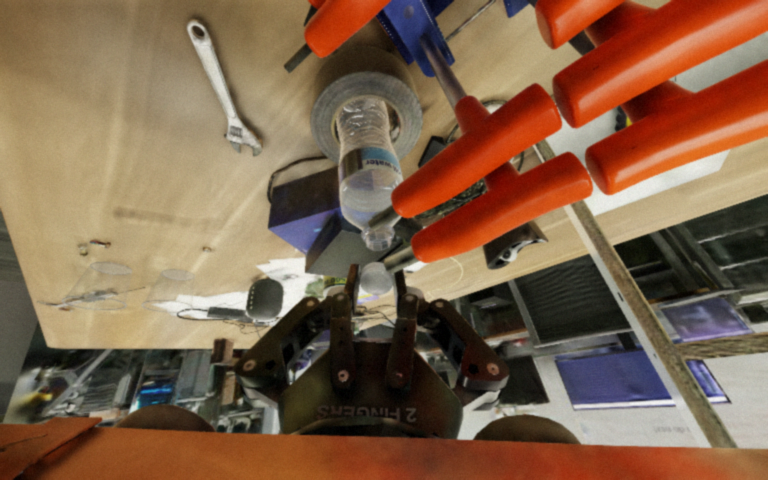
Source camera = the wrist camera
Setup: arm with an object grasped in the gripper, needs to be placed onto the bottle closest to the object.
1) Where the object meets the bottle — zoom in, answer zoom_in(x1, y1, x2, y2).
zoom_in(310, 200, 410, 300)
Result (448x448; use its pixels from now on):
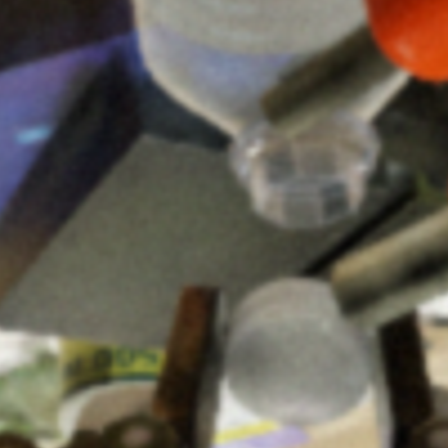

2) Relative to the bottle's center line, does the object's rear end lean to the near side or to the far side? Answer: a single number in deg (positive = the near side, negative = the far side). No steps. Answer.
27

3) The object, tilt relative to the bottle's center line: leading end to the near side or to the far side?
Far side
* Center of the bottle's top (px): (309, 201)

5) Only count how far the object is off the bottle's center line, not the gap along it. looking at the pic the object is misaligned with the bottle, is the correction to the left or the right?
to the right

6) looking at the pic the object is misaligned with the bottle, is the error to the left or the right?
to the left
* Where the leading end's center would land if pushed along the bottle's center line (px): (286, 208)
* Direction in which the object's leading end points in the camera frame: [0.00, -0.56, 0.83]
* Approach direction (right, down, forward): [-0.11, -0.86, 0.49]
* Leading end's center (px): (299, 336)
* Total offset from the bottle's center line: 4.8 mm
